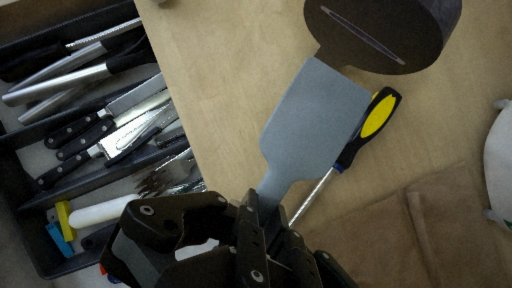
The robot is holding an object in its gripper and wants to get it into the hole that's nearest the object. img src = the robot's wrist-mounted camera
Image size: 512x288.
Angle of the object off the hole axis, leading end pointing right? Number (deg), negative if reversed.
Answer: +1.7
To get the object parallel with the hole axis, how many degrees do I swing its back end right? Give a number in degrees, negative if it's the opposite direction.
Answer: +1.7
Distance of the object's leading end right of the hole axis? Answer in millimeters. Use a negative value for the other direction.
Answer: +0.4
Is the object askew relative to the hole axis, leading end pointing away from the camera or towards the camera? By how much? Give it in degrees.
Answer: towards, 9.3°
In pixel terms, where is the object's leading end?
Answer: (342, 74)
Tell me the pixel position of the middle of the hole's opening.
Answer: (363, 36)
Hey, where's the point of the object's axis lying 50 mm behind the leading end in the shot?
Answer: (304, 138)
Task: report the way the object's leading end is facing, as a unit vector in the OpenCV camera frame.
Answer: [0.50, -0.86, -0.13]
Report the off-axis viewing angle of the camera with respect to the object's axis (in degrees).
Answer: 75.5°
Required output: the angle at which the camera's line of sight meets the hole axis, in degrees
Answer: 58.3°
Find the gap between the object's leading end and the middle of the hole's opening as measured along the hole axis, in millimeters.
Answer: 30.9 mm
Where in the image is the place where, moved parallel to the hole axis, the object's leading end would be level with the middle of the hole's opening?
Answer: (364, 36)
